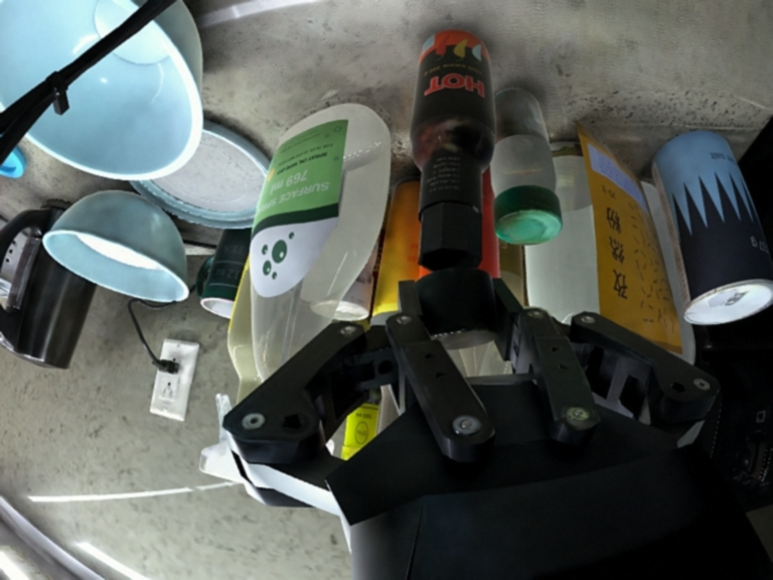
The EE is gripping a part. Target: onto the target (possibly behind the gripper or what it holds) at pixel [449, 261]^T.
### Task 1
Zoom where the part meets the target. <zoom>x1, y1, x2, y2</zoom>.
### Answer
<zoom>380, 230, 550, 400</zoom>
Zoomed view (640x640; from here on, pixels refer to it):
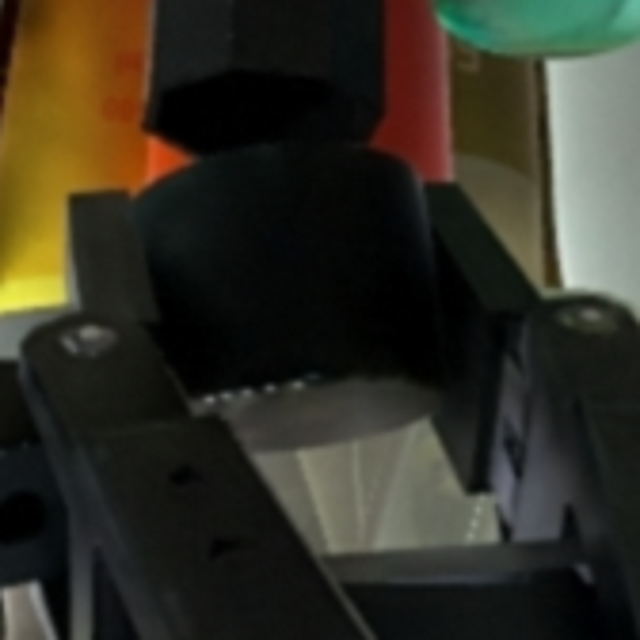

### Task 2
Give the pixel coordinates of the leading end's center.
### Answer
(273, 203)

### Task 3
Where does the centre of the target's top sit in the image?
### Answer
(260, 121)

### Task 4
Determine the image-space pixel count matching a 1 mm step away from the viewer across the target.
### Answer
3.8

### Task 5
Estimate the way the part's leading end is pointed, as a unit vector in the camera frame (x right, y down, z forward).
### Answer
[-0.05, -0.93, 0.36]

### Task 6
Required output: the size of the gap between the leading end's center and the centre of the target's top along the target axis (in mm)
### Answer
9.6

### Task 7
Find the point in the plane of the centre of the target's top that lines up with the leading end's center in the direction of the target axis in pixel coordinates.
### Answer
(276, 127)

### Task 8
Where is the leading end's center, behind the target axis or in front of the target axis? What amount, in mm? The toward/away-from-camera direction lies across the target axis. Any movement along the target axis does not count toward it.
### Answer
1.5 mm behind

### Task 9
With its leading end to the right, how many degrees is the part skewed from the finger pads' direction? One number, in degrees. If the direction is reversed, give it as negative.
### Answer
-1.3

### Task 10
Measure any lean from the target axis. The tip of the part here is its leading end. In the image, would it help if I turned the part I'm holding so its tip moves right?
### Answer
Yes

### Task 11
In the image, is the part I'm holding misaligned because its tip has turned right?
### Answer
No

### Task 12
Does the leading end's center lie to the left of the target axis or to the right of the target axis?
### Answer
right

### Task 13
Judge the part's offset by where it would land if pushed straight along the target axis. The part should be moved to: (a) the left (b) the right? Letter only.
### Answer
a

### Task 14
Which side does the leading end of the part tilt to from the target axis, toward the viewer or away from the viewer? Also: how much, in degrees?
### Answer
1.3 deg toward

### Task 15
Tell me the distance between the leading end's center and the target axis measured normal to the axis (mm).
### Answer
2.3
